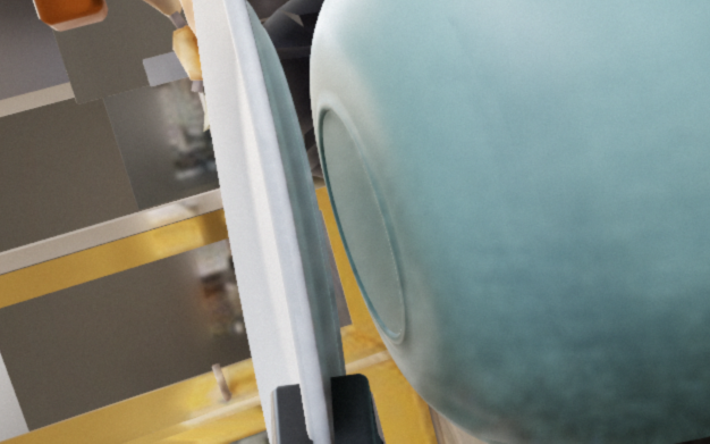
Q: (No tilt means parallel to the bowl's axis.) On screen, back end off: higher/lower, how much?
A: Higher, 7°
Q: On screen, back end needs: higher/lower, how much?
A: Lower, 7°
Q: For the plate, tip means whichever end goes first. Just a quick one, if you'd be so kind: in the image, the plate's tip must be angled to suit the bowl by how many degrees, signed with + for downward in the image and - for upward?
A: -7°
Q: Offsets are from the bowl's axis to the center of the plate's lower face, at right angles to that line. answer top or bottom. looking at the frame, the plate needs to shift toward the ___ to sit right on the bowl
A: top
